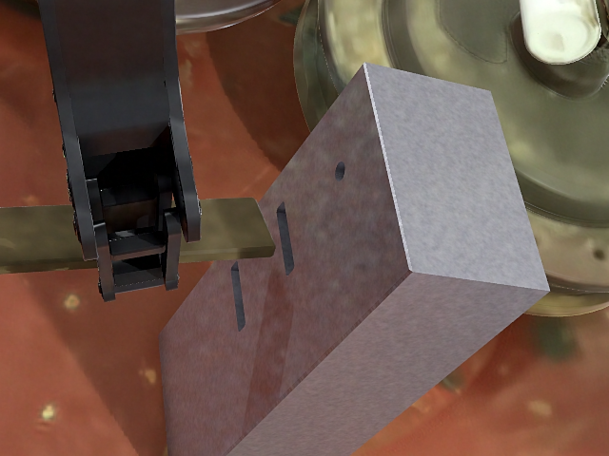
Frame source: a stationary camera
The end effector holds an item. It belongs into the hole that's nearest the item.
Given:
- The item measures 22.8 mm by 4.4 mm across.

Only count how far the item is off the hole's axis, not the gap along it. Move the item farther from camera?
Yes
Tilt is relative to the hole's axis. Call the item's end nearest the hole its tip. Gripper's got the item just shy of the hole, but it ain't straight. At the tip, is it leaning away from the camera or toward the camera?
Toward
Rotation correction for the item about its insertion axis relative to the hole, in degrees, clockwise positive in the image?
+15
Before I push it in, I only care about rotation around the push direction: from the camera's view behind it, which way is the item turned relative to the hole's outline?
Counterclockwise
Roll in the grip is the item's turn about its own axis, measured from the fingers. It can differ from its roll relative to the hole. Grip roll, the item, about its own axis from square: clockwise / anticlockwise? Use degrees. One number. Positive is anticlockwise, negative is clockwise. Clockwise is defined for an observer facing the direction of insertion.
15
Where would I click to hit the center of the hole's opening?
[285, 238]
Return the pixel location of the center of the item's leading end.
[265, 226]
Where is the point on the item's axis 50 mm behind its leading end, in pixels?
[94, 235]
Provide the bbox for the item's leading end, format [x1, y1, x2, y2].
[253, 197, 277, 257]
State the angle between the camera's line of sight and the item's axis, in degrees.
70 deg
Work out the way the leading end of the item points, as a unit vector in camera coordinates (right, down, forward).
[0.93, -0.05, 0.37]
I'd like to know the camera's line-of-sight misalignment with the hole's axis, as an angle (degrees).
64 deg
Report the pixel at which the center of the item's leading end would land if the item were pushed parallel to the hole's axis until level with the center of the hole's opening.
[291, 230]
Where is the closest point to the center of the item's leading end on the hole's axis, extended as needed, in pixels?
[258, 234]
